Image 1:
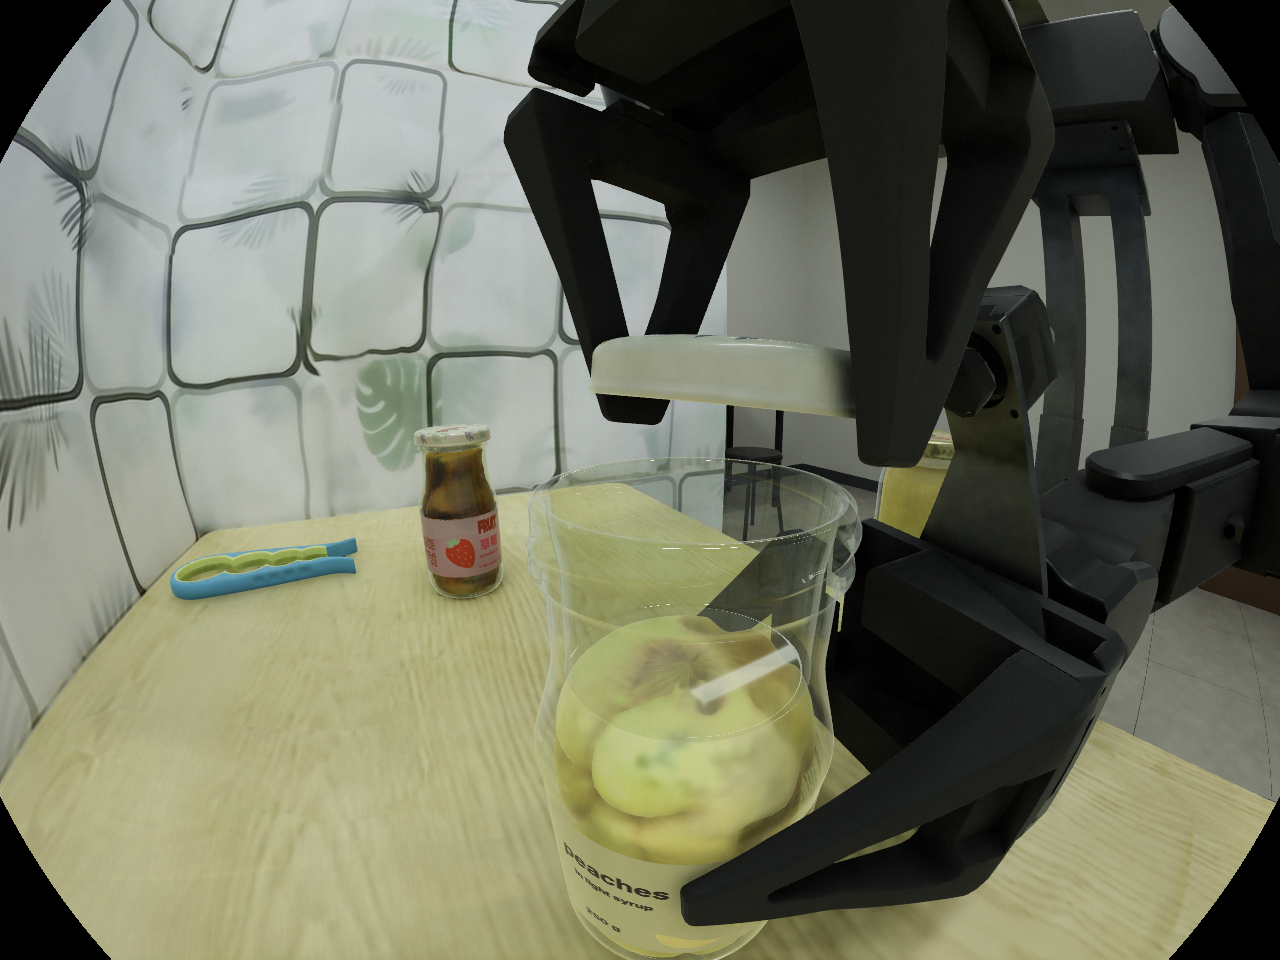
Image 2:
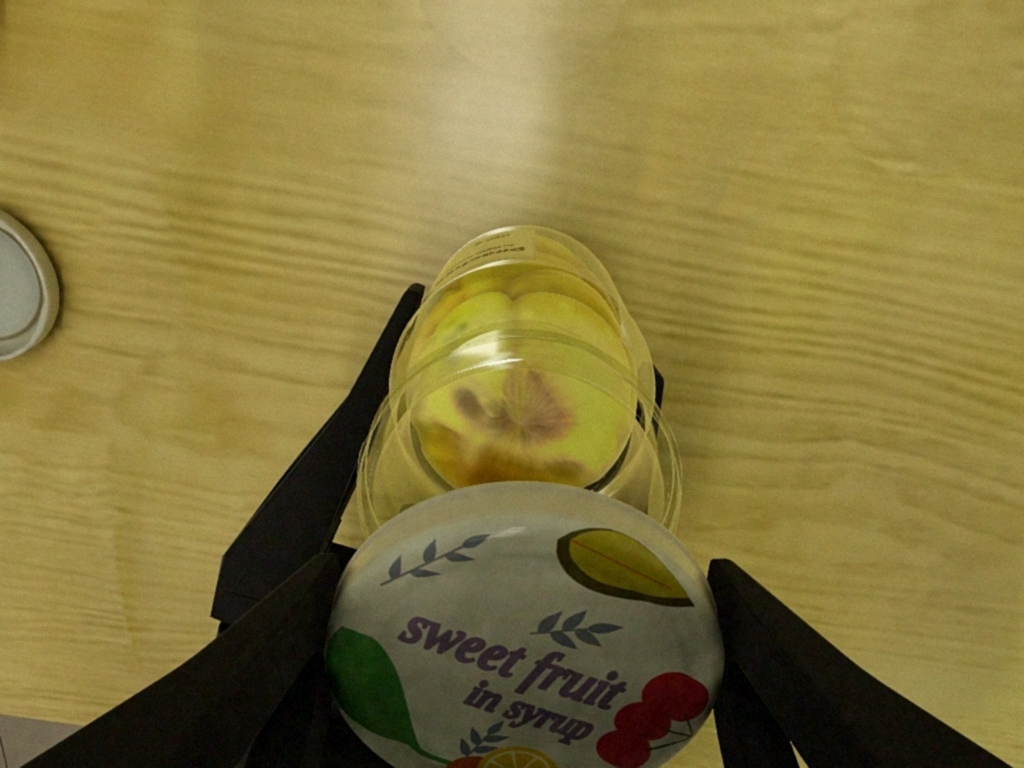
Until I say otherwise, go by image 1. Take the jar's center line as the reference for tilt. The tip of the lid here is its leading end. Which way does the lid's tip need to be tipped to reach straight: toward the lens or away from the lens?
Away from the lens, by 4°.
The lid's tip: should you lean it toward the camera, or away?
away
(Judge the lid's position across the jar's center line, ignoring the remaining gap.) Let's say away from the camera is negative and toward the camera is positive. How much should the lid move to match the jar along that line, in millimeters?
+11.7 mm
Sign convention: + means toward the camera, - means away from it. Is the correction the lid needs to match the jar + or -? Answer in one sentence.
The correction is +.
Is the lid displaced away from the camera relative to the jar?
Yes
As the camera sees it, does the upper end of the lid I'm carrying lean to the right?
Yes
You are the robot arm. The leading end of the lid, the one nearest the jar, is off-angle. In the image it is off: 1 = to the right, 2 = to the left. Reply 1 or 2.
2
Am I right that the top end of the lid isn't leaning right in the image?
No
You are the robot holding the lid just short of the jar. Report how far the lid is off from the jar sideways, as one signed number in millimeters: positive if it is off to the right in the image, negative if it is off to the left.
+9.8 mm
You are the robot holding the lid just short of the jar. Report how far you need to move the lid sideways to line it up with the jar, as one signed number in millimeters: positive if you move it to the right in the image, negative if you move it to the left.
-9.8 mm
